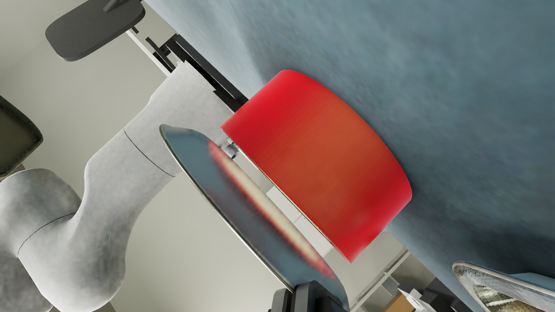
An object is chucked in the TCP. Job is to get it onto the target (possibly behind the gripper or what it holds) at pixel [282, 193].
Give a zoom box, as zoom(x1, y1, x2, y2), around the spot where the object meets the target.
zoom(160, 32, 440, 312)
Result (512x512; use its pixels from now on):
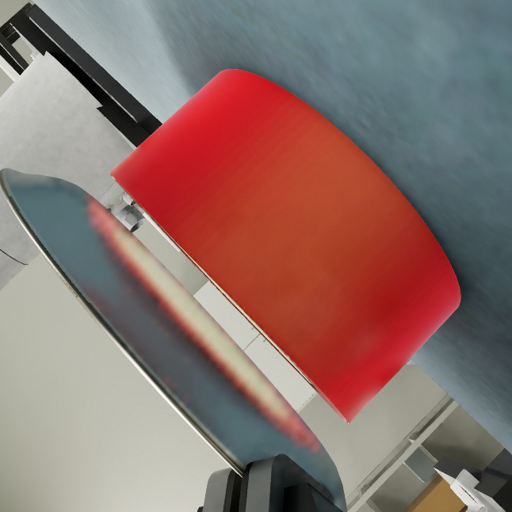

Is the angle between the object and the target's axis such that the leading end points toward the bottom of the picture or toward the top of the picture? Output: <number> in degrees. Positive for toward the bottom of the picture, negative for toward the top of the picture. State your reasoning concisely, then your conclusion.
Leading end at (205, 318)
10 mm back along its center line: (181, 342)
If it were straight, that would be at (181, 342)
The difference has a component of 0.6 px toward the top of the picture
At about 3.42 px/mm, that's 0.6 / 3.42 = 0.2 mm
Its rear end leans asin(0.2 / 10) = 1° that way, so its leading end points toward the bottom of the picture
Answer: 1

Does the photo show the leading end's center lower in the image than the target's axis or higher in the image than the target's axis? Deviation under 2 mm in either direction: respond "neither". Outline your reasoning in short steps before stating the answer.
Leading end at (205, 318), target at (224, 296)
Gap along the axis ≈ 8.6 mm
Pushed straight on, it lands at (226, 298)
Its miss has a component of 3.2 px toward the bottom of the picture
Scale that way ≈ 3.33 px/mm
Offset = 3.2 / 3.33 = 1.0 mm
Answer: neither

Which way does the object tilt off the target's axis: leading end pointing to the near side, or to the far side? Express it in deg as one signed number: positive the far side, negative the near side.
-1
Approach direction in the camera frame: [0.72, -0.69, 0.08]
